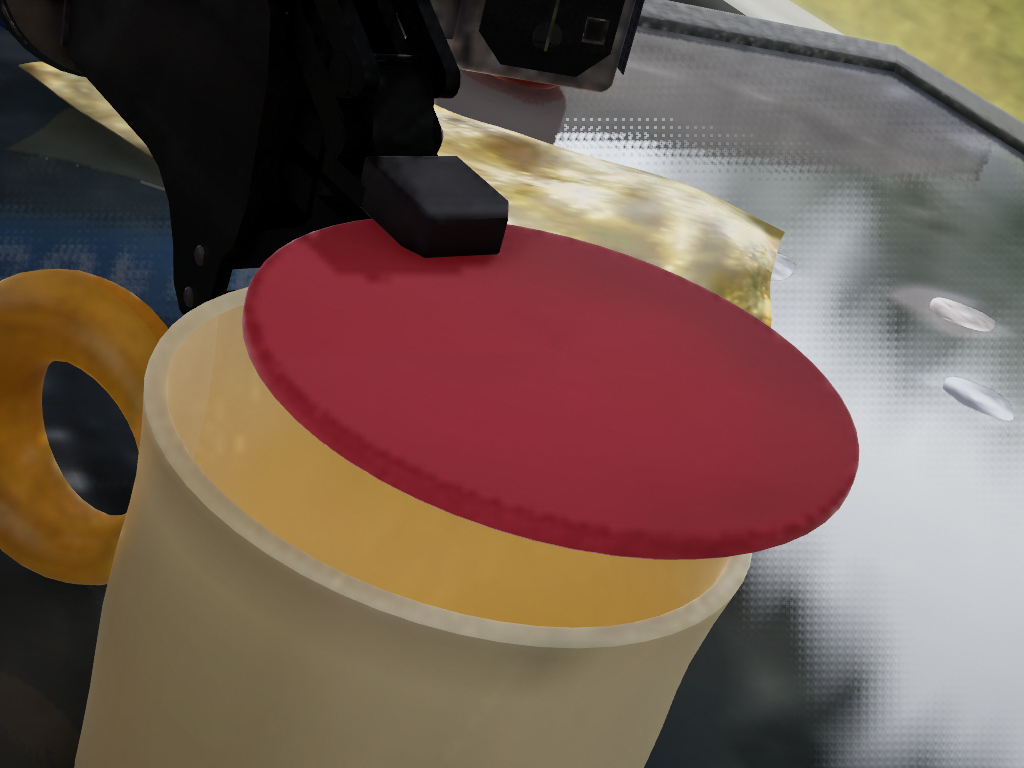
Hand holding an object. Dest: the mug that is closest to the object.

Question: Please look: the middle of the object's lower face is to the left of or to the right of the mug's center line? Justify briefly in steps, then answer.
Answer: Lower end at (553, 371), mug at (462, 429)
Gap along the axis ≈ 13.9 mm
Pushed straight on, it lands at (523, 450)
Its miss has a component of 64.9 px right
Scale that way ≈ 6.76 px/mm
Offset = 64.9 / 6.76 = 9.6 mm
=> right

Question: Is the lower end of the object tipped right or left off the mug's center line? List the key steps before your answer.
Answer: Lower end at (553, 371)
10 mm back along its center line: (571, 310)
If it were straight, that would be at (575, 311)
The difference has a component of 4.3 px left
At about 7.11 px/mm, that's 4.3 / 7.11 = 0.6 mm
Its upper end leans asin(0.6 / 10) = 3° that way, so its lower end points right
=> right
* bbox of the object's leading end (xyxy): [242, 232, 852, 561]
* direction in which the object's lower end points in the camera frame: [-0.24, 0.85, 0.46]
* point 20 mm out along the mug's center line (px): (502, 312)
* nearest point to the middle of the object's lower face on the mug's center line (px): (490, 349)
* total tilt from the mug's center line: 3°
